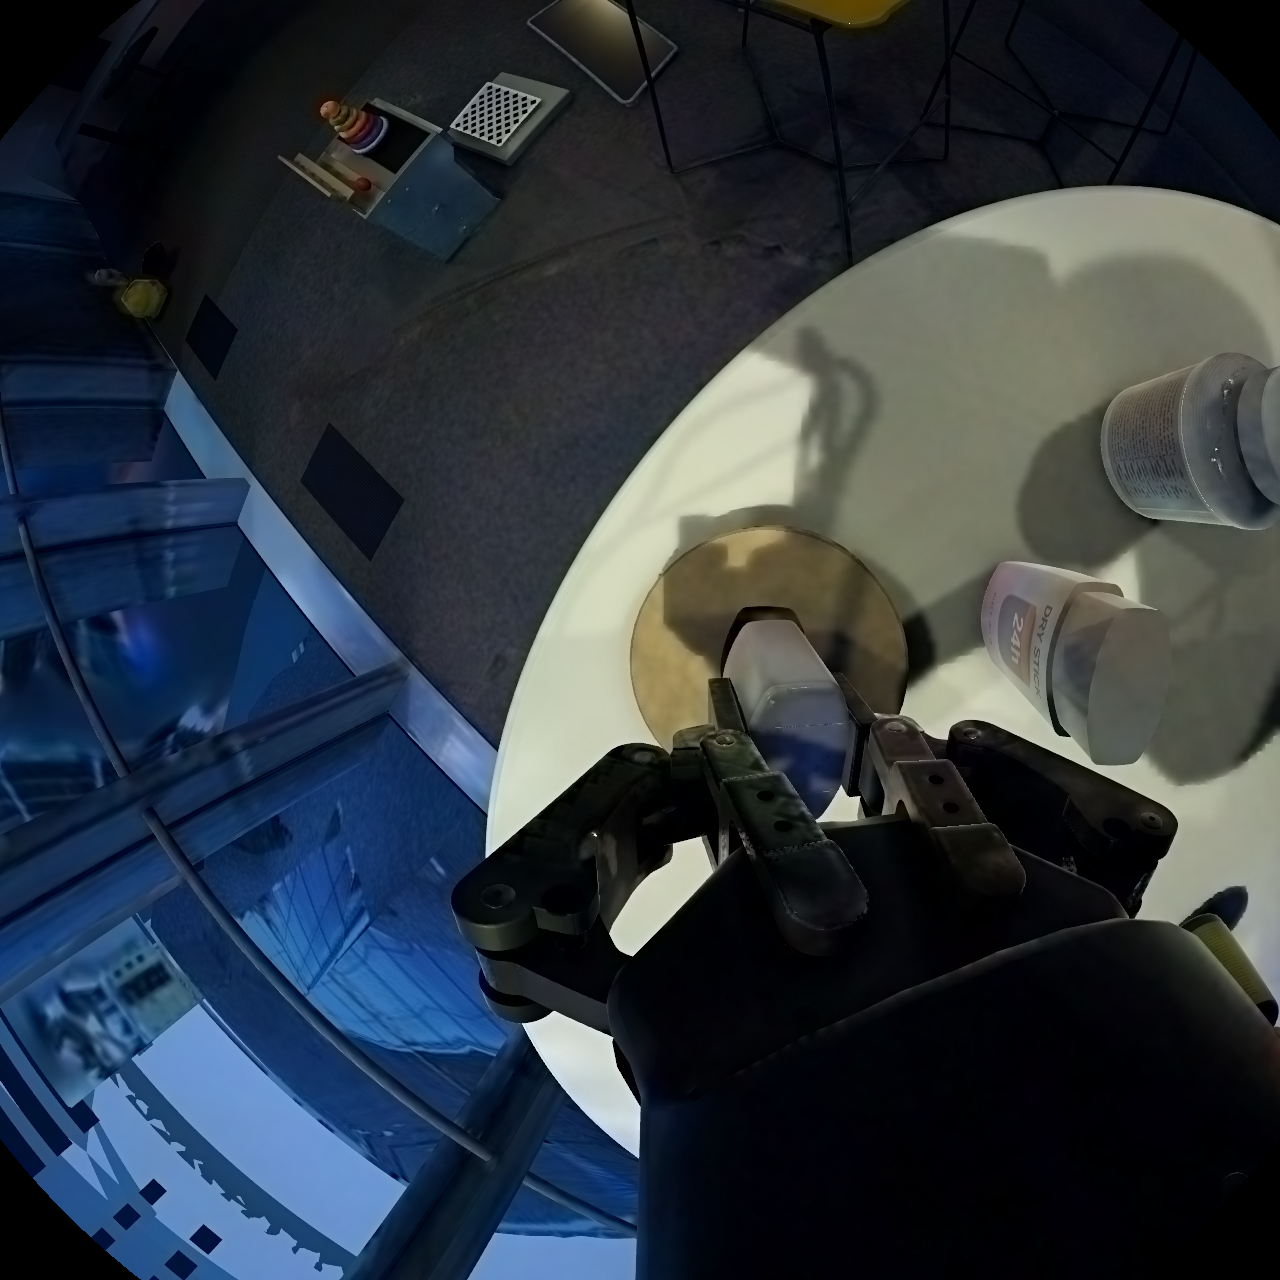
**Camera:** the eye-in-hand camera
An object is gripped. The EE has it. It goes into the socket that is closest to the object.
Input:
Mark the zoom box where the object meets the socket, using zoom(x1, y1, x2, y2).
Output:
zoom(610, 500, 920, 810)
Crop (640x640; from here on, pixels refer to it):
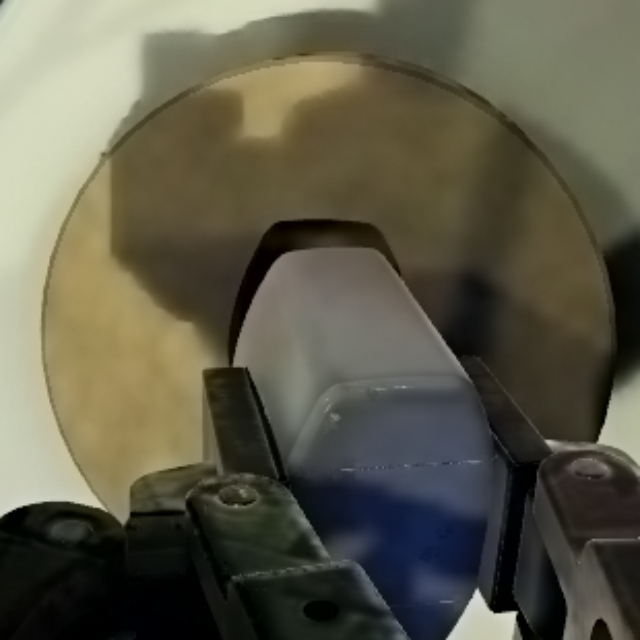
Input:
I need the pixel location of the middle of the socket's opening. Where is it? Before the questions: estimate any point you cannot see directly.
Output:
(321, 357)
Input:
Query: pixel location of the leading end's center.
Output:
(323, 382)
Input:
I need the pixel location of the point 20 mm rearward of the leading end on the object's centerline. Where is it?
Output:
(350, 450)
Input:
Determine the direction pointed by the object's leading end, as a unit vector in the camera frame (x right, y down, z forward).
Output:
[0.01, -0.41, 0.91]
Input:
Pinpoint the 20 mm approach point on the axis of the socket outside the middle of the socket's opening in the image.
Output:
(309, 392)
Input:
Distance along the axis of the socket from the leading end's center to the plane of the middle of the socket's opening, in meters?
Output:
0.0228 m
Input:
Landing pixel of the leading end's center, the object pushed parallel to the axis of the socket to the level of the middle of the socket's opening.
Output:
(335, 342)
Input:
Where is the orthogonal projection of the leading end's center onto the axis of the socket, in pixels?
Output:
(308, 398)
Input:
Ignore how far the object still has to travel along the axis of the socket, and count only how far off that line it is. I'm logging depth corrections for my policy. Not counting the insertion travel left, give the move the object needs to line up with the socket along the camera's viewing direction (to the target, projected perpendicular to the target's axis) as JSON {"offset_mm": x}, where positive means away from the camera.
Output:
{"offset_mm": 3.3}
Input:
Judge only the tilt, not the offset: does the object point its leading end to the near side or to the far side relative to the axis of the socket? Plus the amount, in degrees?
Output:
near side, 7°
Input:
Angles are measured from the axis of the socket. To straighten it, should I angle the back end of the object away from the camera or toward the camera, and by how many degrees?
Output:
Toward the camera, 7 degrees
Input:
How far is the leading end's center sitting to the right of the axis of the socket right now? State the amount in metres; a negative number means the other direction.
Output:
+0.0015
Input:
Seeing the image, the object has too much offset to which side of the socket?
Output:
The right
